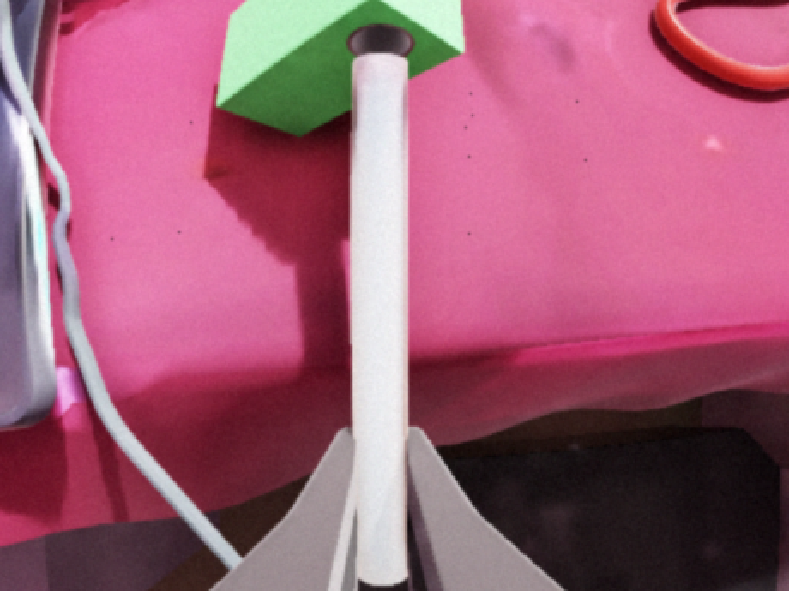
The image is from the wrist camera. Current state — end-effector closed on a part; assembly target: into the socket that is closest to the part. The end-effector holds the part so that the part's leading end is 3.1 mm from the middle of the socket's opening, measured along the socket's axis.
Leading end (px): (380, 62)
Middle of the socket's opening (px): (380, 43)
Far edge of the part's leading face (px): (379, 71)
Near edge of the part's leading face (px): (380, 53)
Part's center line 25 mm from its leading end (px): (379, 197)
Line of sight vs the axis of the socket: 53.9°
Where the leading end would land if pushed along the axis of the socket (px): (380, 49)

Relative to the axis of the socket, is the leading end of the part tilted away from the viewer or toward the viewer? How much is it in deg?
14.1° toward
